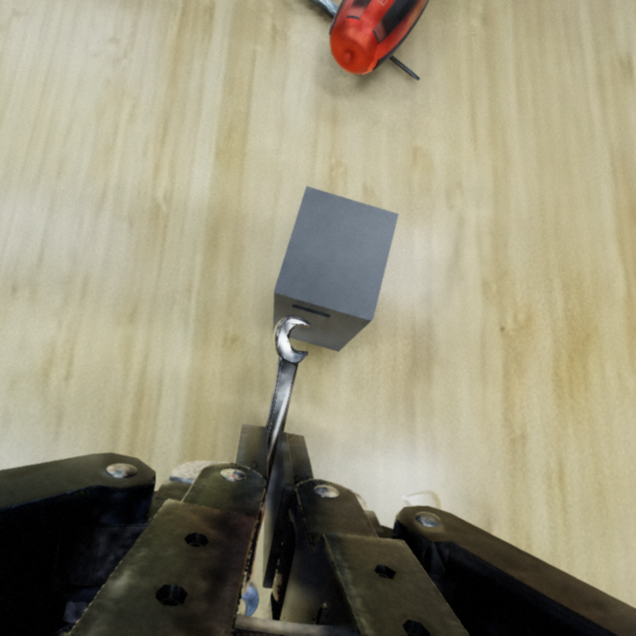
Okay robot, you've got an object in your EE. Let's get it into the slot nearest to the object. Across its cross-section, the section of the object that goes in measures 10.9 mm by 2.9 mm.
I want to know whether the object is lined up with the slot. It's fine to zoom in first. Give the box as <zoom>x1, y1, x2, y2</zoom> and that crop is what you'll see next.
<zoom>150, 200, 360, 410</zoom>
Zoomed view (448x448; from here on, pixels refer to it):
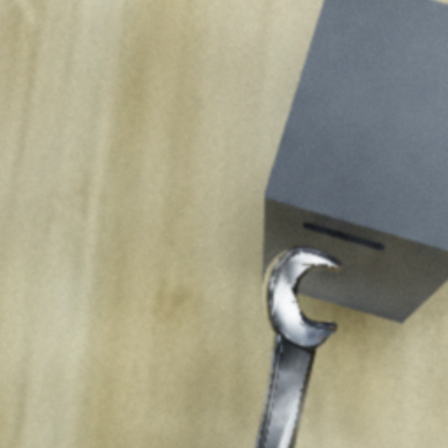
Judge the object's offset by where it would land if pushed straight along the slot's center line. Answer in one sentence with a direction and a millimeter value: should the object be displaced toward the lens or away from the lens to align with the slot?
It should be displaced 3.4 mm away from the lens.
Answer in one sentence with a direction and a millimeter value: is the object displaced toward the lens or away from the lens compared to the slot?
It is displaced 3.4 mm toward the lens.
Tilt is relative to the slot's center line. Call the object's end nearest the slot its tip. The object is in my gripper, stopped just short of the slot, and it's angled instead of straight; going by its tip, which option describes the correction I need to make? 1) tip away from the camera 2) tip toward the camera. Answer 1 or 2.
1
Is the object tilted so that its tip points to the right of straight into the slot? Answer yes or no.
no
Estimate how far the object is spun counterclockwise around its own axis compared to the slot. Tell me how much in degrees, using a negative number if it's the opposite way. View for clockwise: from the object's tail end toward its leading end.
-16
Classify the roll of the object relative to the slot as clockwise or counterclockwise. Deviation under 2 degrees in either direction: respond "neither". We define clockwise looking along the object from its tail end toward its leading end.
clockwise
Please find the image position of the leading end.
(314, 247)
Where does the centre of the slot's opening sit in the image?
(344, 236)
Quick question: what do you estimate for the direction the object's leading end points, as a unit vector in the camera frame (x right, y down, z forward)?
[0.21, -0.98, -0.01]
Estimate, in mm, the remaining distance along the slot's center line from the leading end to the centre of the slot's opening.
3.5 mm
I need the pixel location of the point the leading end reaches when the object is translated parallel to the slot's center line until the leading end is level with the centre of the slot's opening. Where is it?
(321, 223)
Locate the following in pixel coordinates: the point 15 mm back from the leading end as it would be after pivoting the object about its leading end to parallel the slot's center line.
(283, 357)
